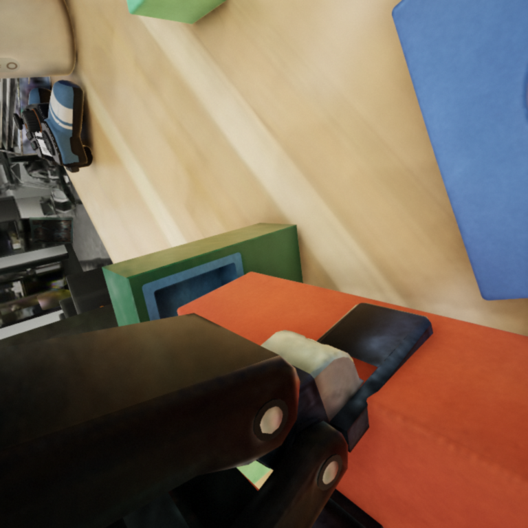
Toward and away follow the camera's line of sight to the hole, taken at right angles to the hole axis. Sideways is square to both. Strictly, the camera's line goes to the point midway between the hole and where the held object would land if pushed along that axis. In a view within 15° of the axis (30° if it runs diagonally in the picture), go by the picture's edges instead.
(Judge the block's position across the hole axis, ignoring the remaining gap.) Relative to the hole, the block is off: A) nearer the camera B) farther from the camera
B
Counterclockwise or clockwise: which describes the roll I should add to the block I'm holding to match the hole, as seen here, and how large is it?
Clockwise, 5.4°.
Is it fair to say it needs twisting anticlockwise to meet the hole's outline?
No
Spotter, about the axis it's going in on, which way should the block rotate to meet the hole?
Clockwise
